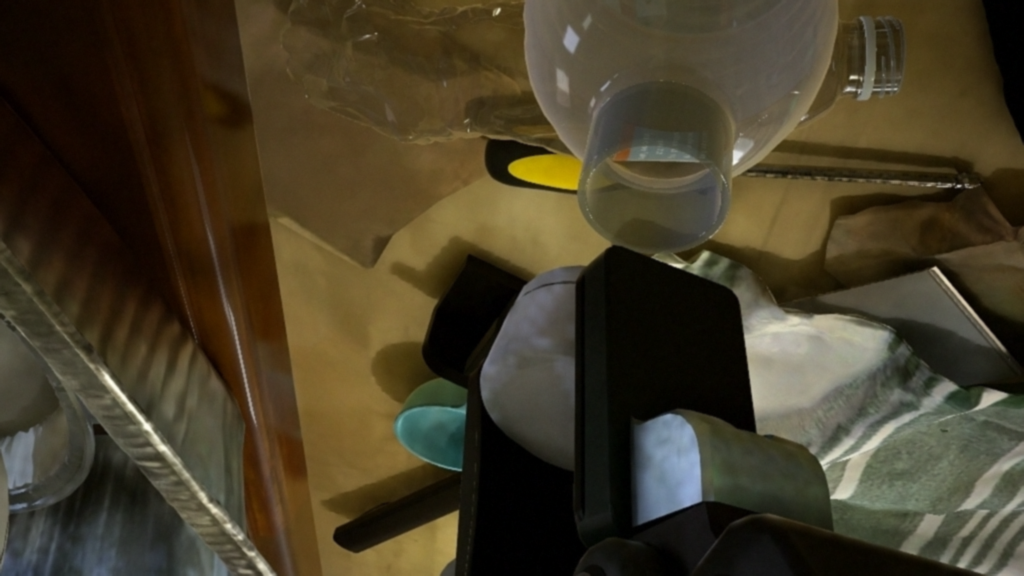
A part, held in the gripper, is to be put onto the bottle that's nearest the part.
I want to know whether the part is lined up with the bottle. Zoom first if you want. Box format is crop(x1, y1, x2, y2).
crop(350, 0, 900, 550)
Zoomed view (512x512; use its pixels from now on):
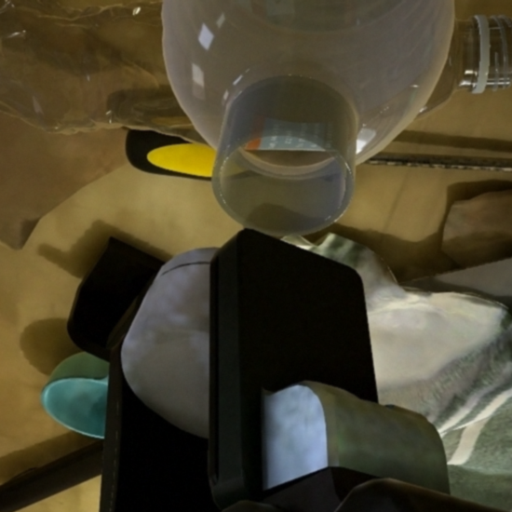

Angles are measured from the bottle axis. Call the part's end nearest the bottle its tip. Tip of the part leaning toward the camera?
No

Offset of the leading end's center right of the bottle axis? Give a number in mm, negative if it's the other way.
-4.5

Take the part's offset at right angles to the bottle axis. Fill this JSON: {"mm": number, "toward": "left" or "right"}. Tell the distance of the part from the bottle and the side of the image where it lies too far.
{"mm": 4.5, "toward": "left"}

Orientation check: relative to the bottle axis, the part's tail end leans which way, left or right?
left

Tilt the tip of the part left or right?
Left

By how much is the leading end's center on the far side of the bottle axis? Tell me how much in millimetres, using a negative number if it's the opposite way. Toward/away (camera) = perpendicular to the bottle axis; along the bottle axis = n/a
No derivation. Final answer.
-3.3

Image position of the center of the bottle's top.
(280, 186)

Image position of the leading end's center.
(233, 312)

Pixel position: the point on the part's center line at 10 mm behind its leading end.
(213, 360)

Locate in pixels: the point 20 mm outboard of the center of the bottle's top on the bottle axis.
(269, 267)

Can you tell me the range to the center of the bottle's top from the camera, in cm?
15.7 cm

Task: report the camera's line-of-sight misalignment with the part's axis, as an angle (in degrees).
48°

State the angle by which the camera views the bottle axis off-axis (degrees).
42°

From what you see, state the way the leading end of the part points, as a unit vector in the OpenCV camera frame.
[0.35, -0.66, 0.67]

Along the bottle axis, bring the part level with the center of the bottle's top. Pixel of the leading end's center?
(257, 169)
